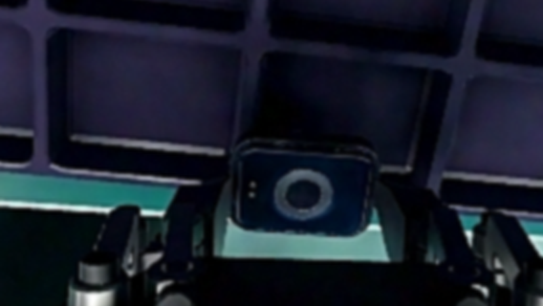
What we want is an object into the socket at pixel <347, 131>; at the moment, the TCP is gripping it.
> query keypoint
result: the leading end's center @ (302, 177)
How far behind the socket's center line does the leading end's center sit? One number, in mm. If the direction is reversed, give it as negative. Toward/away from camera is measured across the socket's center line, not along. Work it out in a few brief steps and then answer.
Leading end at (302, 177), socket at (347, 131)
Gap along the axis ≈ 6.0 mm
Pushed straight in, it lands at (302, 167)
Its miss has a component of 31.4 px away from the viewer
Scale that way ≈ 2.39 px/mm
Offset = 31.4 / 2.39 = 13.1 mm
Final answer: 13.1
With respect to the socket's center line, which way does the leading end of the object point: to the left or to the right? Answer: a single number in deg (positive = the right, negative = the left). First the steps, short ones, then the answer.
Leading end at (302, 177)
10 mm back along its center line: (303, 193)
If it were straight, that would be at (303, 193)
The difference has a component of 0.0 px to the left
At about 2.92 px/mm, that's 0.0 / 2.92 = 0.0 mm
Its rear end leans asin(0.0 / 10) = 0° that way
Final answer: 0
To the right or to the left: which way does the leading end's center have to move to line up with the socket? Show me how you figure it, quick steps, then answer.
Leading end at (302, 177), socket at (347, 131)
Gap along the axis ≈ 6.0 mm
Pushed straight in, it lands at (302, 167)
Its miss has a component of 48.6 px to the left
Scale that way ≈ 2.77 px/mm
Offset = 48.6 / 2.77 = 17.5 mm
Final answer: right
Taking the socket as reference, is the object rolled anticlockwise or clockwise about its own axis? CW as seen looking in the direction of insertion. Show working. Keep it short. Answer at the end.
Across its leading end, its midline runs from (230, 171) to (373, 182)
Matched to the socket, that would run from (231, 170) to (373, 183)
So it's rolled about 2° anticlockwise
Final answer: anticlockwise
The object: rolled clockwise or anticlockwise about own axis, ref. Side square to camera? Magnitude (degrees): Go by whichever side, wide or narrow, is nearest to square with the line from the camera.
8 deg clockwise
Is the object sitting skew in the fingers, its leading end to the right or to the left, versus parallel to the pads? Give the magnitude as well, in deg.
0 deg
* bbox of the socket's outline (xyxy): [244, 48, 456, 205]
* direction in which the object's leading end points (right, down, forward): [-0.02, -0.37, 0.93]
